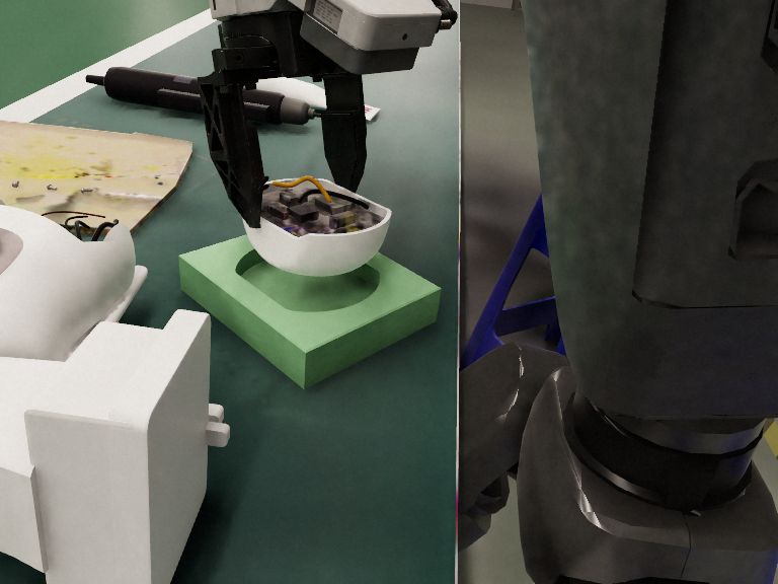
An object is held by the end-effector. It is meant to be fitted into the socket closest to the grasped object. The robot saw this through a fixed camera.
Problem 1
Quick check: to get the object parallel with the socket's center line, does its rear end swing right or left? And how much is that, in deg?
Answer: 0°
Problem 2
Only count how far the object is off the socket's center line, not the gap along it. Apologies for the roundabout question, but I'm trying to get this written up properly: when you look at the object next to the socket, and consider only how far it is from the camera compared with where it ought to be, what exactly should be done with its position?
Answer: Move it closer to the camera
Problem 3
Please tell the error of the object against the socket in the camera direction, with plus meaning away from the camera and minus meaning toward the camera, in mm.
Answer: +3.9 mm
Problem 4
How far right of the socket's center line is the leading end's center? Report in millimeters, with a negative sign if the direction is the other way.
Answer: 2.5
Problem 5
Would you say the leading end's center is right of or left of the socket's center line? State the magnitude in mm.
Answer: Right, 2.5 mm
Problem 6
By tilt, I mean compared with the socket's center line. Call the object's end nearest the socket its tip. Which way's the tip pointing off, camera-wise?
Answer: Toward the camera.
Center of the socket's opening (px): [308, 271]
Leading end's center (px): [314, 251]
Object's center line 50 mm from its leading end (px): [318, 166]
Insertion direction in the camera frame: [-0.10, 0.85, 0.52]
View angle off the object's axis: 64°
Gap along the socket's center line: 11.2 mm
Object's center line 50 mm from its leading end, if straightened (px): [318, 168]
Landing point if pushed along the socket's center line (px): [313, 268]
